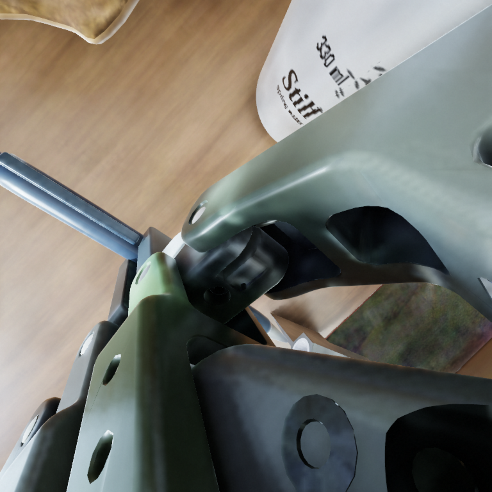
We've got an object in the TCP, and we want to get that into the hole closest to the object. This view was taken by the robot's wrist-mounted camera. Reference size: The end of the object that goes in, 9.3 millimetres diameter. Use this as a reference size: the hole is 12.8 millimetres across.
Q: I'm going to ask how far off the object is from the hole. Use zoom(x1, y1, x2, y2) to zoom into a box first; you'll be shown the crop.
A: zoom(230, 310, 330, 410)
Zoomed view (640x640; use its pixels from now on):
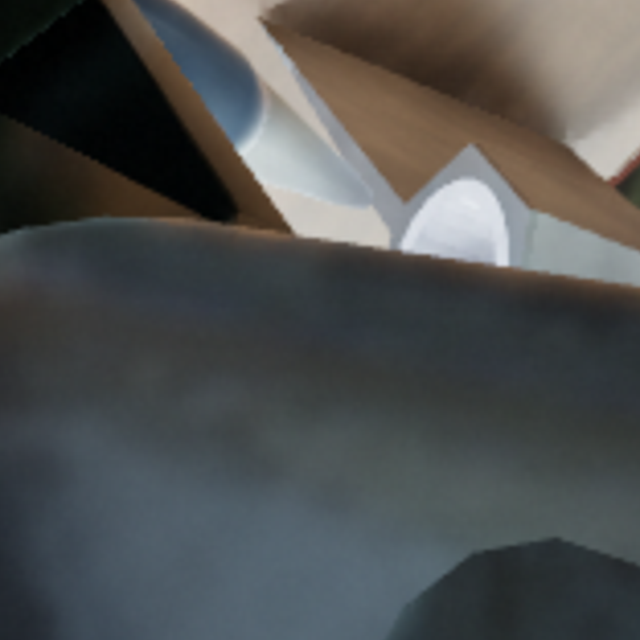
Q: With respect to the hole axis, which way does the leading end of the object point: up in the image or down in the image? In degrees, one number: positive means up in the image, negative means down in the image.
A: -7
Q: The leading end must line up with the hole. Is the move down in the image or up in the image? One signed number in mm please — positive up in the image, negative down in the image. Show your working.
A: Leading end at (369, 202), hole at (444, 285)
Gap along the axis ≈ 6.0 mm
Pushed straight in, it lands at (435, 228)
Its miss has a component of 50.7 px up in the image
Scale that way ≈ 13.81 px/mm
Offset = 50.7 / 13.81 = 3.7 mm
Answer: -3.7
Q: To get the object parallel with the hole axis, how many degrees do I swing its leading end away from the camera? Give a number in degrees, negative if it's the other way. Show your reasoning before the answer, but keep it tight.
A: If it were straight, the object would be seen about 62° from end-on
It's seen about 48° from end-on
Its tail end leans 62 - 48 = 14° closer to the camera, so its leading end points farther from the camera
Answer: -14
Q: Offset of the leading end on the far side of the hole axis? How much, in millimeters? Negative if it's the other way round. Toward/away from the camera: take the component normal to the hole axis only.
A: +3.4
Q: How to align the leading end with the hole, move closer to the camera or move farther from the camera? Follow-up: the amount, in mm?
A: 3.4 mm closer
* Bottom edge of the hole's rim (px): (418, 374)
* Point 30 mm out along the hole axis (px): (86, 147)
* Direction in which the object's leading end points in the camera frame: [0.73, 0.55, 0.41]
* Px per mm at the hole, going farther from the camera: 7.2
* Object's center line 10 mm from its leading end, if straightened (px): (256, 157)
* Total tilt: 17°
